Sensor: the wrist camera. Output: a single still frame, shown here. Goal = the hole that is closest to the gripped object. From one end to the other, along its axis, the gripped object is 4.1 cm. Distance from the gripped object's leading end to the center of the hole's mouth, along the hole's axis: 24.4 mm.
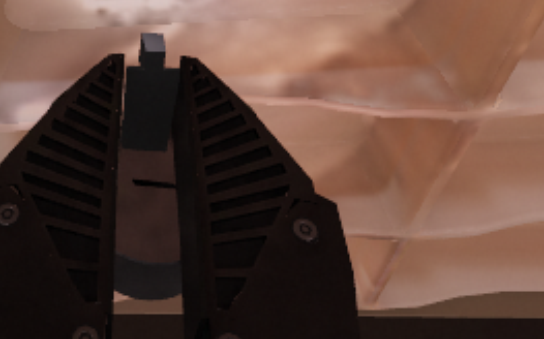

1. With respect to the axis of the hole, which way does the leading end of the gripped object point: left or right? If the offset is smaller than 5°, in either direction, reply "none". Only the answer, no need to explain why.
none
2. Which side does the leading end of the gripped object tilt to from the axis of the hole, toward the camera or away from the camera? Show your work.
If it were straight, the gripped object would be seen about 33° from end-on
It's seen about 45° from end-on
Its back end leans 45 - 33 = 12° away from the camera, so its leading end points toward the camera
Answer: Toward
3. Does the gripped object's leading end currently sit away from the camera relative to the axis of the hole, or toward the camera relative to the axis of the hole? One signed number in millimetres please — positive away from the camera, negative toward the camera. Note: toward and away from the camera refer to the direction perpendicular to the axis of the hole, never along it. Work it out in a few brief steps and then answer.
Leading end at (143, 151), hole at (154, 184)
Gap along the axis ≈ 24.4 mm
Pushed straight in, it lands at (137, 192)
Its miss has a component of 11.1 px toward the camera
Scale that way ≈ 2.71 px/mm
Offset = 11.1 / 2.71 = 4.1 mm
Answer: -4.1
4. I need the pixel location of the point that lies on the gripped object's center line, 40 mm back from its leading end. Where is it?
(155, 40)
